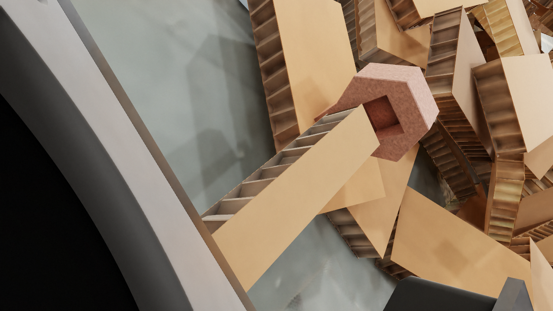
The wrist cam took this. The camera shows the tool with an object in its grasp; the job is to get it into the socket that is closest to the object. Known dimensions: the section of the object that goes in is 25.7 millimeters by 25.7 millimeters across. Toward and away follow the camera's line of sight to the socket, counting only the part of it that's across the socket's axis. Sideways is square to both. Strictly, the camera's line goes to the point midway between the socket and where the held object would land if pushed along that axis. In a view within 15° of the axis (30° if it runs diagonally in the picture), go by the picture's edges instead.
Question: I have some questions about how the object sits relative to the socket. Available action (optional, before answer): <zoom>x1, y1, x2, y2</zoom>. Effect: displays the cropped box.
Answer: <zoom>220, 30, 450, 260</zoom>
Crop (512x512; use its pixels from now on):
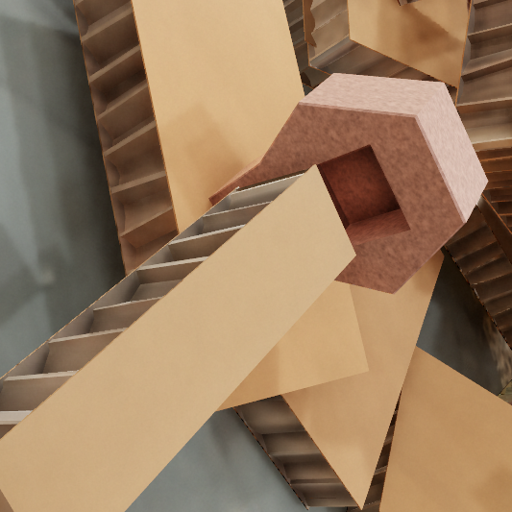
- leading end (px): (294, 219)
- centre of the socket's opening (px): (347, 202)
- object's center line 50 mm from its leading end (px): (183, 323)
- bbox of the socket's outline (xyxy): [287, 144, 410, 253]
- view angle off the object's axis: 41°
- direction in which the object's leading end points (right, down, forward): [0.63, -0.51, 0.59]
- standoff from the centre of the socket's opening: 24.1 mm
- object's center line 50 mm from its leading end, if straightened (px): (203, 319)
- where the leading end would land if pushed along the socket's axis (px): (327, 183)

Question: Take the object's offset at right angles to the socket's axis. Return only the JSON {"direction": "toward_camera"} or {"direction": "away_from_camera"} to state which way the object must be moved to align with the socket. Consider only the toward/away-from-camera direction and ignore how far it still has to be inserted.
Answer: {"direction": "away_from_camera"}

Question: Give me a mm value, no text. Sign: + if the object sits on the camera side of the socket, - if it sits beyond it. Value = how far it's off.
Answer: 0.7

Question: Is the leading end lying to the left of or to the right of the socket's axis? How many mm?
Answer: left, 7.5 mm

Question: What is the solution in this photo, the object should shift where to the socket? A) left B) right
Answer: B

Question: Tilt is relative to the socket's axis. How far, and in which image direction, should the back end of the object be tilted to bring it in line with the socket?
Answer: 3° to the right

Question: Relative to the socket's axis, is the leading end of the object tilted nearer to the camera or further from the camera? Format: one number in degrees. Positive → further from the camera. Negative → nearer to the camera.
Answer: -7

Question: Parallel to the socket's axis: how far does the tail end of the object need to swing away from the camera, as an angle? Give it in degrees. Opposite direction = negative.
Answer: -7

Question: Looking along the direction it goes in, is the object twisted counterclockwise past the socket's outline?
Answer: No.

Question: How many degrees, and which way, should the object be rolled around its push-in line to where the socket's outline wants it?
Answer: 3° counterclockwise.
